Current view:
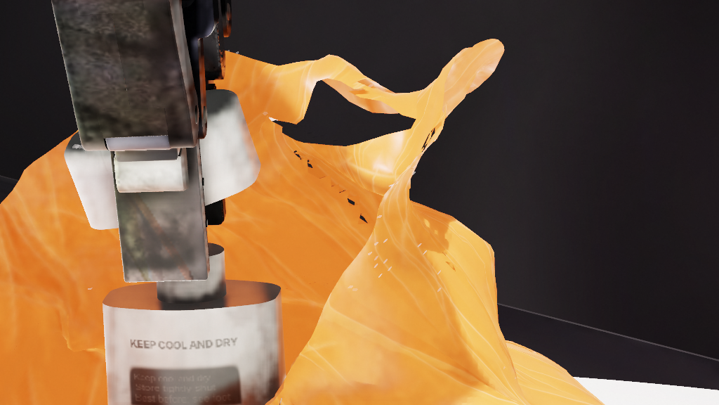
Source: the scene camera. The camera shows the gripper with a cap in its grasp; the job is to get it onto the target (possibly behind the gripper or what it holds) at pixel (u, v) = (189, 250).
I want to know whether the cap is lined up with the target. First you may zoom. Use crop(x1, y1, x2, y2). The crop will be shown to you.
crop(60, 80, 330, 350)
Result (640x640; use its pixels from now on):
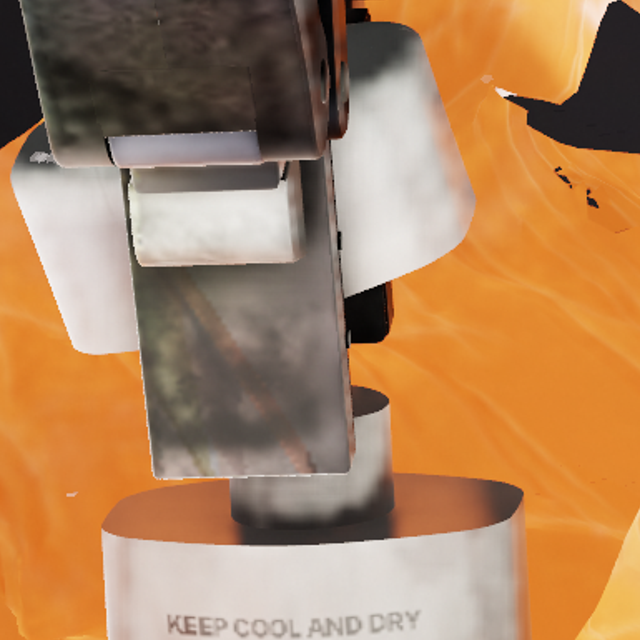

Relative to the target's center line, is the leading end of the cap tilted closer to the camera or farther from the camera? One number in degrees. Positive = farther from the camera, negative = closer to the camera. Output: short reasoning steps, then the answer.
If it were straight, the cap would be seen about 78° from end-on
It's seen about 71° from end-on
Its upper end leans 78 - 71 = 7° closer to the camera, so its leading end points farther from the camera
Final answer: 7

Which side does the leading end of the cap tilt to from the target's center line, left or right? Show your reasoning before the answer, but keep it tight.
Leading end at x=275, y=272
10 mm back along its center line: x=244, y=189
If it were straight, that would be at x=269, y=181
The difference has a component of 25.7 px left
At about 9.38 px/mm, that's 25.7 / 9.38 = 2.7 mm
Its upper end leans asin(2.7 / 10) = 16° that way, so its leading end points right
Final answer: Right

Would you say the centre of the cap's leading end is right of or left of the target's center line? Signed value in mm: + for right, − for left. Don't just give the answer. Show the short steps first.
Leading end at x=275, y=272, target at x=307, y=403
Gap along the axis ≈ 14.6 mm
Pushed straight on, it lands at x=282, y=404
Its miss has a component of 24.6 px left
Scale that way ≈ 9.3 px/mm
Offset = 24.6 / 9.3 = 2.6 mm
Final answer: -2.6

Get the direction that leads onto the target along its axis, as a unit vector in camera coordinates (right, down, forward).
[0.04, 0.97, 0.22]

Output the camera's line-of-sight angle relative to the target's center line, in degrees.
77

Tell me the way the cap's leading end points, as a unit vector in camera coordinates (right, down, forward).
[0.30, 0.89, 0.35]

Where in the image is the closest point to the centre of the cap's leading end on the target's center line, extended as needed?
x=299, y=271
